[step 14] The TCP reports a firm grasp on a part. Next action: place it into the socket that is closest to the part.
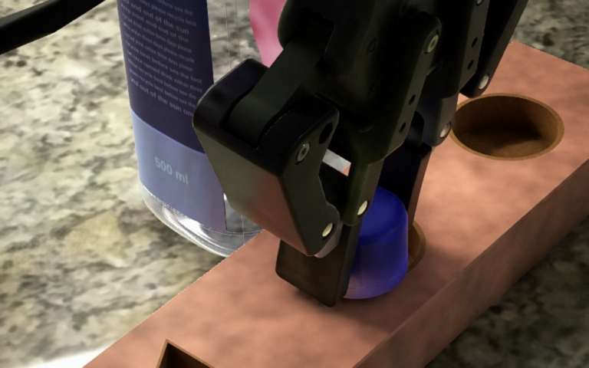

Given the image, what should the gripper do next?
Shift the part 12 mm away from the camera. Then slide it straight in.

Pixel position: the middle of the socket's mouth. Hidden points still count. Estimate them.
[361, 242]

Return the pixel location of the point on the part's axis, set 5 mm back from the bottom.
[356, 252]

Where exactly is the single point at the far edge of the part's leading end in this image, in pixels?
[356, 233]

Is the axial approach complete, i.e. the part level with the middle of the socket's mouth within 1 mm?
Yes
